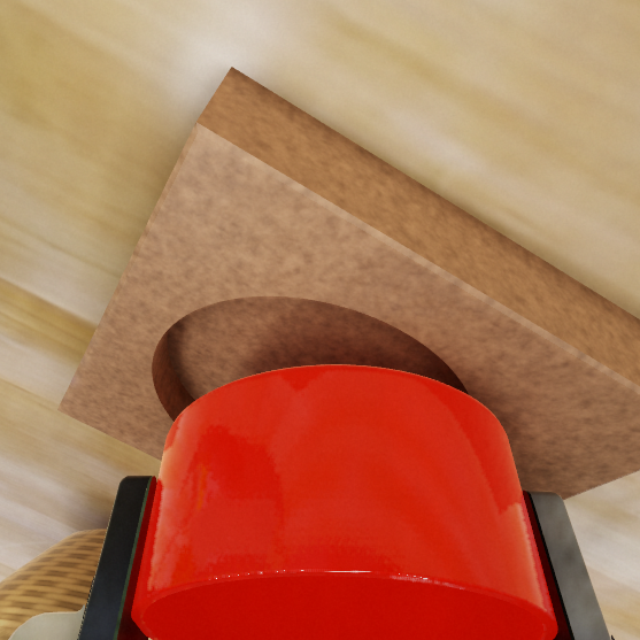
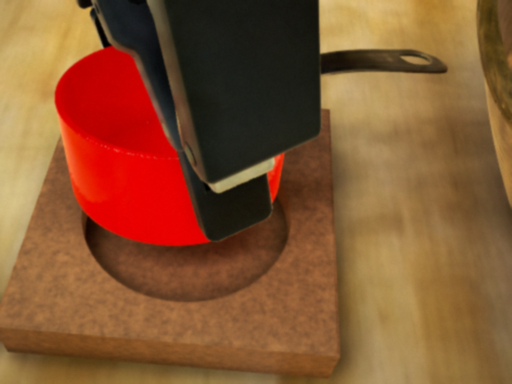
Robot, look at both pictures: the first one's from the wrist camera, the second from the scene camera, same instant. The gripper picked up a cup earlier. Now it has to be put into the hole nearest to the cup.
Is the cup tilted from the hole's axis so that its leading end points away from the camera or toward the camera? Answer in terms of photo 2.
Toward
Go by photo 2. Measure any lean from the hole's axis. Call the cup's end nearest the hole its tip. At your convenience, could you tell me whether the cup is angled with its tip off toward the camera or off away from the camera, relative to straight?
Toward
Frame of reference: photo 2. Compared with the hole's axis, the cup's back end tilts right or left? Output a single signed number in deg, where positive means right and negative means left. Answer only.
0
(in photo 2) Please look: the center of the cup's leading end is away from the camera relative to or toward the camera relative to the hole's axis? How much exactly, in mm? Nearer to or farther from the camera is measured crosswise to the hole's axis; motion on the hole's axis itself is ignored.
6.9 mm away
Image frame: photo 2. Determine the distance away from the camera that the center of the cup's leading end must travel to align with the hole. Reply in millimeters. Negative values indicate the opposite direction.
-6.9
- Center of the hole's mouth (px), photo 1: (304,414)
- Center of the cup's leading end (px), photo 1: (331,454)
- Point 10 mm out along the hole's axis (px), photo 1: (295,451)
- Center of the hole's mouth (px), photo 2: (188,208)
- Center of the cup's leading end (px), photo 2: (177,176)
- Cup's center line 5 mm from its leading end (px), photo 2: (177,165)
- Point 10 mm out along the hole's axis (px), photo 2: (188,191)
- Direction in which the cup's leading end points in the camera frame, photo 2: [-0.08, 0.76, 0.64]
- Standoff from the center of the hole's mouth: 9.4 mm
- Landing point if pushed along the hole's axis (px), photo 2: (178,193)
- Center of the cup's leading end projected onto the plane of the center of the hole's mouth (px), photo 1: (339,418)
